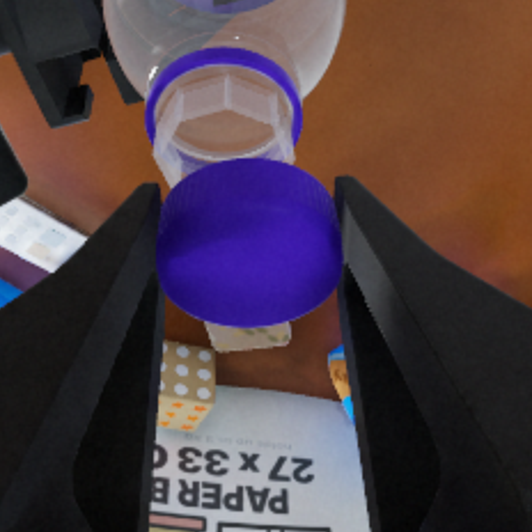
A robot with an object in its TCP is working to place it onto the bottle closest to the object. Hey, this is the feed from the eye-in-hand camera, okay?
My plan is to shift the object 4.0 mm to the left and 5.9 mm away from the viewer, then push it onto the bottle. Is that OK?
No. That move goes the wrong way. Swing the object's back end 2.9° away from the viewer, pivoting on its leading end. Move the object 4.0 mm to the left and 5.9 mm toward the viewer. Then guide it straight on.
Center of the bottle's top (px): (223, 159)
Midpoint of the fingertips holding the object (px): (248, 207)
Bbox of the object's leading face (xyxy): [159, 156, 336, 282]
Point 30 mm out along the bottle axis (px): (223, 297)
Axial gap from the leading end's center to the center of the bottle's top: 10.2 mm
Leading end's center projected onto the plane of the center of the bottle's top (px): (246, 183)
